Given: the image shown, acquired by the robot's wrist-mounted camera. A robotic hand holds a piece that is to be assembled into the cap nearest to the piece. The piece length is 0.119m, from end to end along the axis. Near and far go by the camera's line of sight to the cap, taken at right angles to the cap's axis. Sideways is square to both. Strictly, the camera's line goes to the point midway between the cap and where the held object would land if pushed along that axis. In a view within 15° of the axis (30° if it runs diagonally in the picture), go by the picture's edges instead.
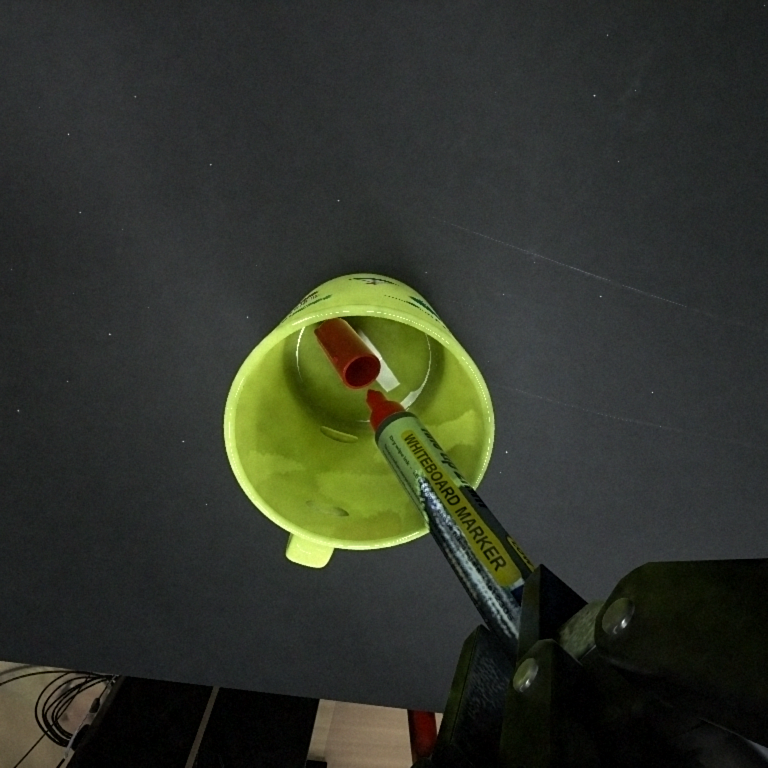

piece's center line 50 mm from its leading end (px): (427, 474)
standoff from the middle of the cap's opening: 10.9 mm
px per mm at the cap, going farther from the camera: 1.7
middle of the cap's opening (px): (361, 371)
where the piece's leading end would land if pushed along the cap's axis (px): (358, 375)
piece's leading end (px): (369, 390)
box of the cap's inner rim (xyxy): [345, 356, 378, 386]
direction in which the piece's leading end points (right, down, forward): [-0.40, -0.53, 0.75]

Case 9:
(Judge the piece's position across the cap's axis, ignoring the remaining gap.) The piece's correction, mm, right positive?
2.2 mm

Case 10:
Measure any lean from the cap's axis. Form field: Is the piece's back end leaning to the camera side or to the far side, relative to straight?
The back end leans 4.2° to the camera side.
